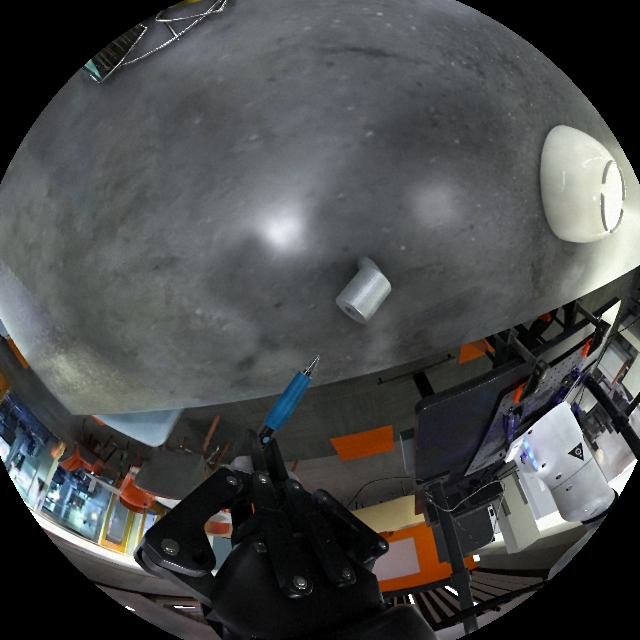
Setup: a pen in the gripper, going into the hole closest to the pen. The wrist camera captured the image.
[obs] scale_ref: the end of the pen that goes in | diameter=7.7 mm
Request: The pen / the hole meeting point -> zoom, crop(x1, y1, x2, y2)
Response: crop(240, 260, 380, 400)
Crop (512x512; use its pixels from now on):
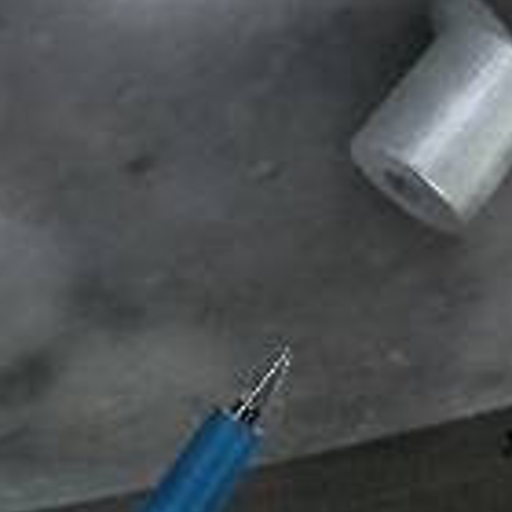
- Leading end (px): (286, 348)
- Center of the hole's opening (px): (404, 188)
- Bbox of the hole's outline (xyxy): [383, 170, 426, 206]
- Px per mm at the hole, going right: 5.6
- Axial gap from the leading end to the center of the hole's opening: 35.1 mm
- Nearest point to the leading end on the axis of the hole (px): (279, 343)
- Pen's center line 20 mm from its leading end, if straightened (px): (212, 439)
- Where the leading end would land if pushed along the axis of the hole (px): (413, 191)
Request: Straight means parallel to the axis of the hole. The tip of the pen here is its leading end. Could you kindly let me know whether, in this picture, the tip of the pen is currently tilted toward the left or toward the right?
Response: The tip is tilted toward the left.
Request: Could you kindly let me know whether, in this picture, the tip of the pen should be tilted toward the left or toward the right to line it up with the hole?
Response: The tip should be tilted toward the right.
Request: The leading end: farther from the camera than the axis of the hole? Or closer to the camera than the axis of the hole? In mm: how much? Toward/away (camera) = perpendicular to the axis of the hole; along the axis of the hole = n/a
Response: Can't tell exactly from this view: probably between 10.0 mm closer and 1.0 mm farther. I'd look again from closer, or from another side.
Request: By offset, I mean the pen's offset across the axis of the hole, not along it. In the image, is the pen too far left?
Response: No
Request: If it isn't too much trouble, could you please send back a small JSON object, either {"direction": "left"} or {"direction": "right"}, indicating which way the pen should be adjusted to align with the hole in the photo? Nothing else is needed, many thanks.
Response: {"direction": "left"}
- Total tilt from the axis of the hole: 6°
